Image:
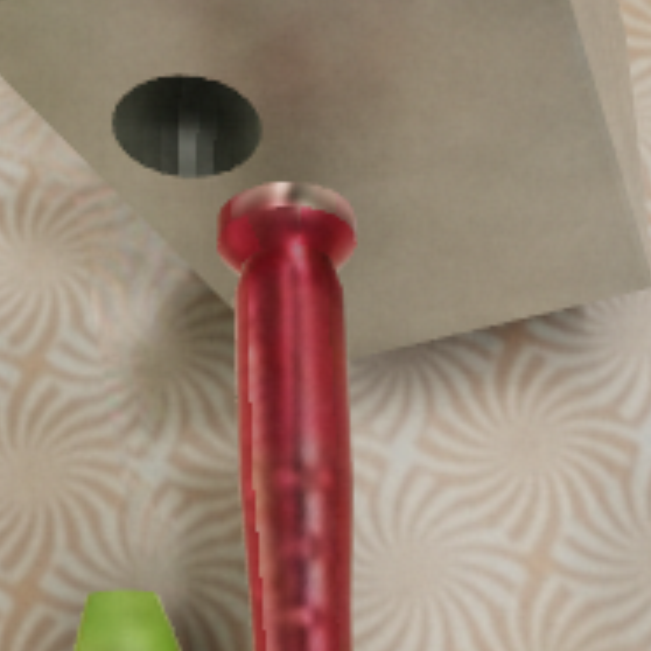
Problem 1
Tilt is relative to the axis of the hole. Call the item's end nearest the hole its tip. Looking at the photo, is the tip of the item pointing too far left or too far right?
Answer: It's pointing too far left.

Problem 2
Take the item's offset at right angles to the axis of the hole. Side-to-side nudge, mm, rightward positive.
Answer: -9.6 mm

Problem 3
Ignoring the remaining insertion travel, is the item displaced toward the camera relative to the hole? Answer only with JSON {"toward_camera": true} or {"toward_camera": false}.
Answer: {"toward_camera": false}

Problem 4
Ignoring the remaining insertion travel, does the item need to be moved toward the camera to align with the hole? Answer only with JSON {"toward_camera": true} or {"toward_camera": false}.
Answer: {"toward_camera": true}

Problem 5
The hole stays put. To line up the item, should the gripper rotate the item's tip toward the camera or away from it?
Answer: Rotate the tip 3° away from the camera.

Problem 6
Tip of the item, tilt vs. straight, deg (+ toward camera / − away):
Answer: 3°
